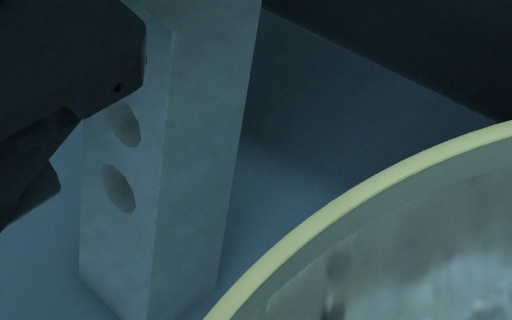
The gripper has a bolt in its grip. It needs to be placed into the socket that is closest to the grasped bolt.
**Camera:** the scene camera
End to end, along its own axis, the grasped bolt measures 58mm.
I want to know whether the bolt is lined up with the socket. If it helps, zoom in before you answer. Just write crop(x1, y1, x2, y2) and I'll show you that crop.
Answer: crop(20, 30, 220, 230)
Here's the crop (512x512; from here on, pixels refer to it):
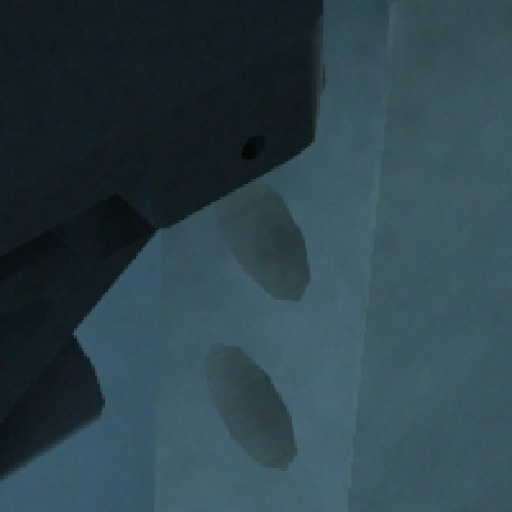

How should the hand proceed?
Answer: Tilt the bolt's rear end 3 degrees toward the top of the picture and 4 degrees to the near side, pivoting on its leading end. Shift the bolt 0.14 cm toward the top of the picture and 0.45 cm to the far side. Then slide it straight in.

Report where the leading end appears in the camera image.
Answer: [59, 358]

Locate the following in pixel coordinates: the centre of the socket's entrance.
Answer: [260, 233]

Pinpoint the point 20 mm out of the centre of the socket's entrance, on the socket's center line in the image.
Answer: [120, 310]

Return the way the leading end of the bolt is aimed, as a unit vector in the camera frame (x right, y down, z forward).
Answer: [0.73, -0.50, 0.47]

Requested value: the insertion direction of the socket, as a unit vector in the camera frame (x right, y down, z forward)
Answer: [0.72, -0.44, 0.53]

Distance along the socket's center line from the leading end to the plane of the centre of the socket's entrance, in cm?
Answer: 3.12 cm

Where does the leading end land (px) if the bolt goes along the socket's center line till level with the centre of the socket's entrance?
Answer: [283, 234]
